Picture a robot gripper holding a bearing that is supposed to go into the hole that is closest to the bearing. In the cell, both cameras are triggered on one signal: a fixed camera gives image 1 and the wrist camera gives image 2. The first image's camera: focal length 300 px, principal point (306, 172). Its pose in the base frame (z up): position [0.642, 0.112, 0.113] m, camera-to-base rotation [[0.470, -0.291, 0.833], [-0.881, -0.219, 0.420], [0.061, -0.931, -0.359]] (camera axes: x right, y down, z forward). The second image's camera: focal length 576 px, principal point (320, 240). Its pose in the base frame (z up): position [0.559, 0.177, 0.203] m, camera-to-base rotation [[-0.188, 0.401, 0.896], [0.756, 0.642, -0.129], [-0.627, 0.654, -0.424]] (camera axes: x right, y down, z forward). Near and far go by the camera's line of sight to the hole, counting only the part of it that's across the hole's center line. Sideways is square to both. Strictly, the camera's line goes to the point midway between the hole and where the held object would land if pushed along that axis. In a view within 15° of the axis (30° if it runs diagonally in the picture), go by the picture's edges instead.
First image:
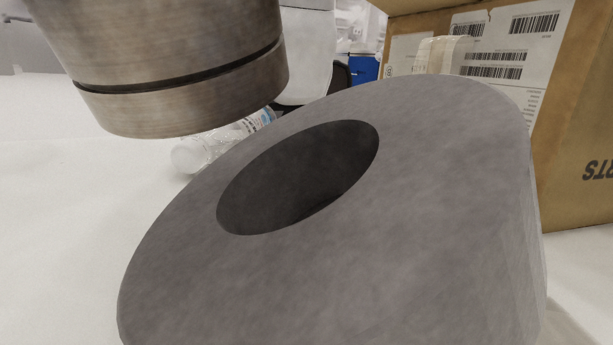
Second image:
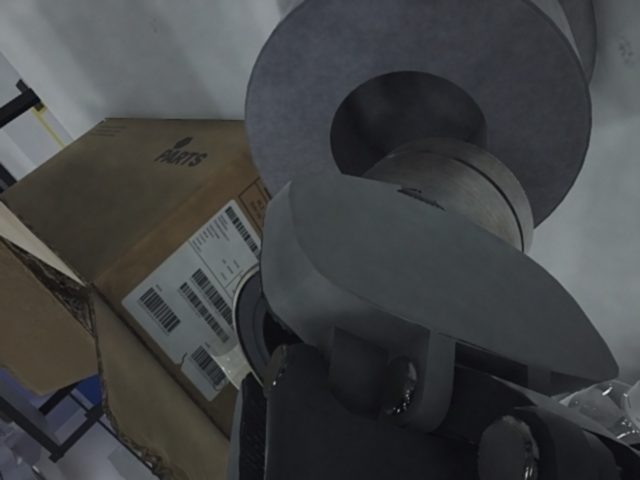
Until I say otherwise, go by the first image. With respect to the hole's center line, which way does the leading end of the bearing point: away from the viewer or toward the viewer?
Away

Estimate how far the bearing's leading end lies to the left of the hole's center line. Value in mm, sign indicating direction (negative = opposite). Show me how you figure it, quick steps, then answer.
Leading end at (198, 89), hole at (293, 167)
Gap along the axis ≈ 31.2 mm
Pushed straight in, it lands at (256, 175)
Its miss has a component of 35.0 px to the left
Scale that way ≈ 3.2 px/mm
Offset = 35.0 / 3.2 = 10.9 mm
Answer: +10.9

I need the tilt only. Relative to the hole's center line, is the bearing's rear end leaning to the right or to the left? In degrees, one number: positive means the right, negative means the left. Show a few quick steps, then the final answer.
Leading end at (198, 89)
20 mm back along its center line: (170, 10)
If it were straight, that would be at (150, 17)
The difference has a component of 21.5 px to the right
At about 4.13 px/mm, that's 21.5 / 4.13 = 5.2 mm
Its rear end leans asin(5.2 / 20) = 15° that way, so its leading end points to the left
Answer: +15

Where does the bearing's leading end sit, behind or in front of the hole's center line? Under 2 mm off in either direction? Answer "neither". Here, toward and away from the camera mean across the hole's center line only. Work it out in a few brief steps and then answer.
The first image: leading end at (198, 89), hole at (293, 167)
The second image: leading end at (445, 218), hole at (407, 145)
Let g be the gap along the axis, d the offset away from the first image's camera, and s the offset to the right in the first image
s ≈ -10.9 mm
In the first image it looks 32.4 mm out along the axis: 0.91 g + 0.42 d + 0.03 s = 32.4
In the second image it looks 20.1 mm out along the axis: 0.53 g + 0.75 d + 0.39 s = 20.1
Solving: g = 31.1 mm, d = 10.5 mm
Answer: Behind

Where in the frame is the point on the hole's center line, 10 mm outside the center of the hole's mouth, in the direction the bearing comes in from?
(276, 140)

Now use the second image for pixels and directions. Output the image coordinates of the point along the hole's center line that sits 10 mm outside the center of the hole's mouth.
(404, 161)

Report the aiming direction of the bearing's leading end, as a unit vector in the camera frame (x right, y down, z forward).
[0.52, -0.47, 0.71]

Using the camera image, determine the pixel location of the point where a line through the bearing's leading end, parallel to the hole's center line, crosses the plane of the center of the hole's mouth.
(448, 161)
